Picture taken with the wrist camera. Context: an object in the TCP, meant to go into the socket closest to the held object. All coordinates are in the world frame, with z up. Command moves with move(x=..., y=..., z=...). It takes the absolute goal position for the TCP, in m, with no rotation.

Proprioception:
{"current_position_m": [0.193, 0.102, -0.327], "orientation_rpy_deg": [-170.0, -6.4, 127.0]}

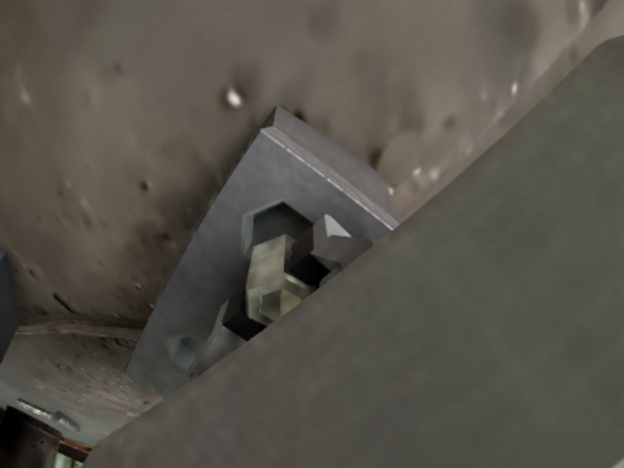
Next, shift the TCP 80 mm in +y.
move(x=0.193, y=0.182, z=-0.327)
